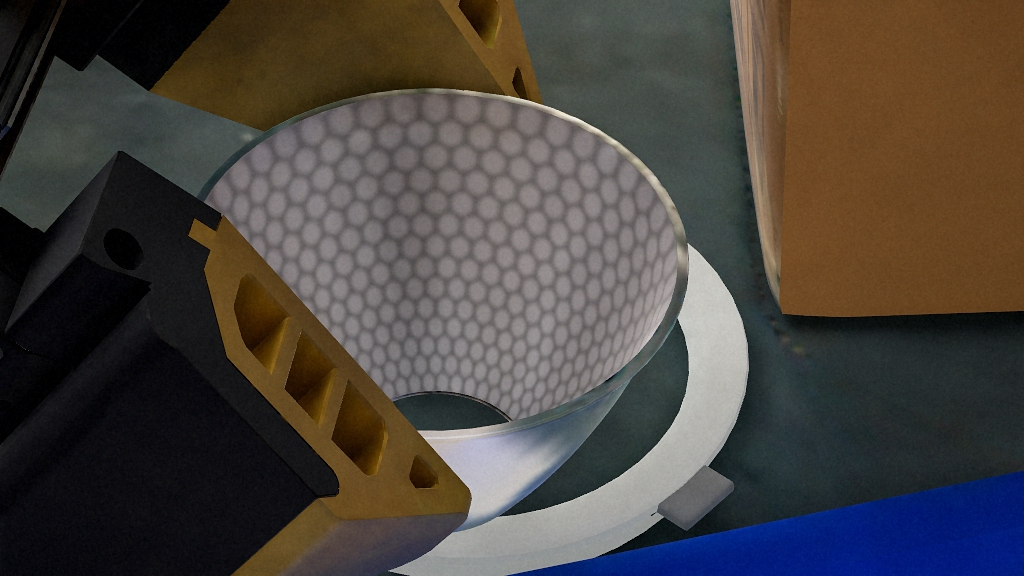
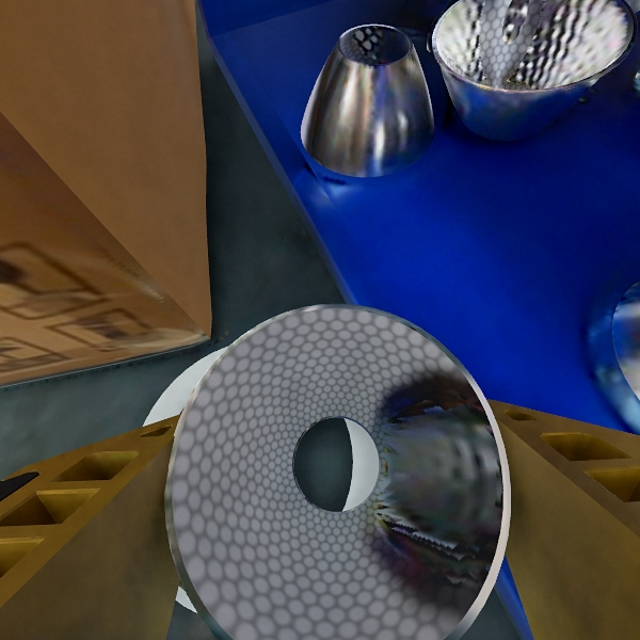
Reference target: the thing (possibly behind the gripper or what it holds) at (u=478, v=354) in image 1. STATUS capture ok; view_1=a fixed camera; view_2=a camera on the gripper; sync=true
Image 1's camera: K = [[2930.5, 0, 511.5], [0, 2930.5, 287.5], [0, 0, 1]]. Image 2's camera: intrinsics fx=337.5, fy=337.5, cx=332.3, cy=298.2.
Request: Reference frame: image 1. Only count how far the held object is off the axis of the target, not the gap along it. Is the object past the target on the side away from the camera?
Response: No
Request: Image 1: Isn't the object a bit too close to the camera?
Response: Yes
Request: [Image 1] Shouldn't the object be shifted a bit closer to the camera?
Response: No
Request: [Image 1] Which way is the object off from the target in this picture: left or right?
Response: left
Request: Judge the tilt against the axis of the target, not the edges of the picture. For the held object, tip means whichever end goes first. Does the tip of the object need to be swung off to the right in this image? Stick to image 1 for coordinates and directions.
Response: Yes.
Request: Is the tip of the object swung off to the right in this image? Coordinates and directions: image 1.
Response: No.
